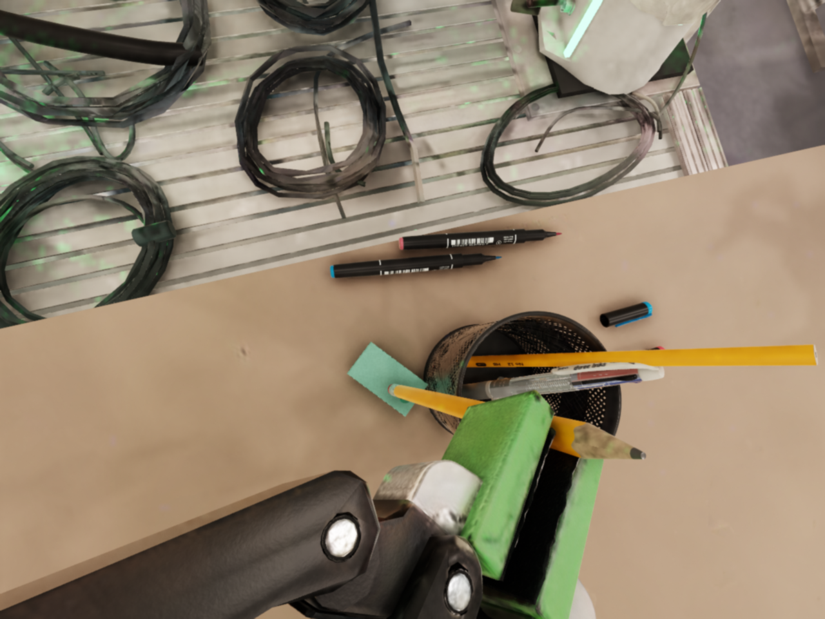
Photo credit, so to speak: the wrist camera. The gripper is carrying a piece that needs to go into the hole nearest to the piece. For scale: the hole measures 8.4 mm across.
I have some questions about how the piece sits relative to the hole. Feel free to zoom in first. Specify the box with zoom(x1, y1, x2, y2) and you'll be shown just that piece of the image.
zoom(320, 350, 420, 450)
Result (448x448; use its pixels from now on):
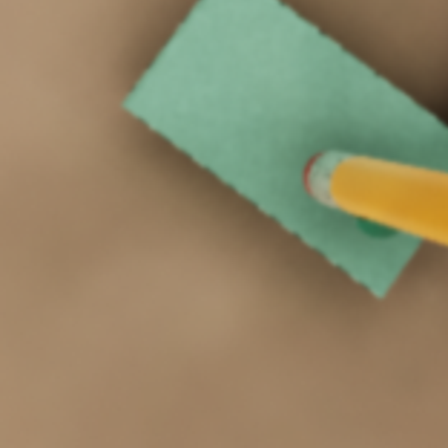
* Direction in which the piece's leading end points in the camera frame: [-0.29, 0.13, 0.95]
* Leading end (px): (325, 176)

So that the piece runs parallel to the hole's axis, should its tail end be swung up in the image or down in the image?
Down
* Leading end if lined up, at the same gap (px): (383, 209)

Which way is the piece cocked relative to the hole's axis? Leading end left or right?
Left
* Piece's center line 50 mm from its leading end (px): (433, 204)

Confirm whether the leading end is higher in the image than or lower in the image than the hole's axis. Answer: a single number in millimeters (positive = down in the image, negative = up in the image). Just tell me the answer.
-4.7

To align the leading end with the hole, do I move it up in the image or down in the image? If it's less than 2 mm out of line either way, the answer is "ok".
Down
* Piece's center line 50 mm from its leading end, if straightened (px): (362, 219)
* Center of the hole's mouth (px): (381, 208)
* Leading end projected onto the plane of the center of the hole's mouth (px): (324, 174)
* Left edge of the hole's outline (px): (352, 208)
